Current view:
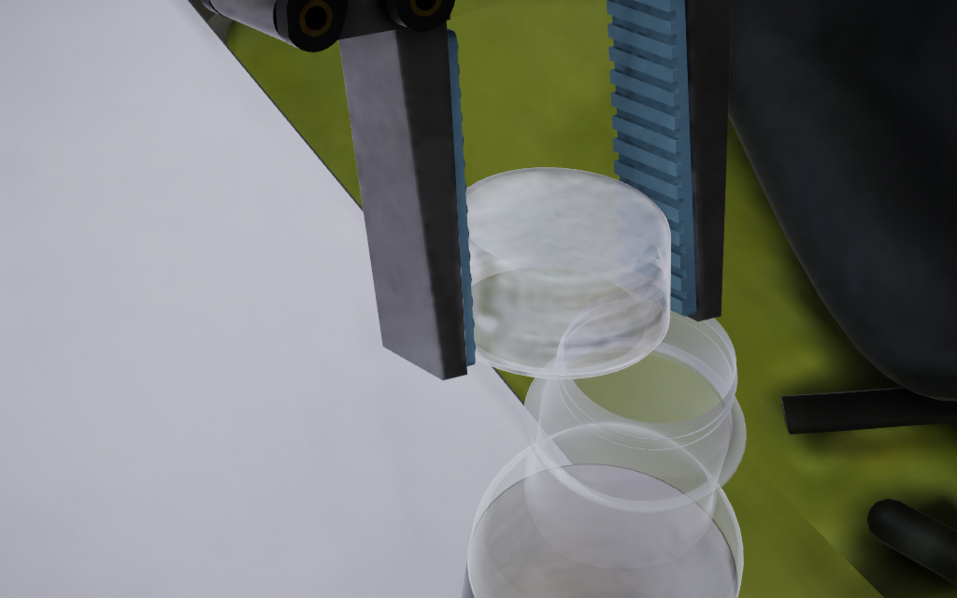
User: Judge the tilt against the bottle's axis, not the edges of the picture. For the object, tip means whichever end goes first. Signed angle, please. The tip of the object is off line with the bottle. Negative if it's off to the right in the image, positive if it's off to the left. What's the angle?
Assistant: -5.7°

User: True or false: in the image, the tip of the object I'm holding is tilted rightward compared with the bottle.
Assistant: True

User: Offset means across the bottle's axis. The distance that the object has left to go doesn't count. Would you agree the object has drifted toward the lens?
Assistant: Yes

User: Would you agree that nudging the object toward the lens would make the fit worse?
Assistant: Yes

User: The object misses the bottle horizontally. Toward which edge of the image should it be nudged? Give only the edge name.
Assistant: right

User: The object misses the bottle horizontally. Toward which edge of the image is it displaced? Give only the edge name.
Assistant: left

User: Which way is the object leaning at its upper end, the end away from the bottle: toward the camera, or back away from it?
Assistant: Back away from it
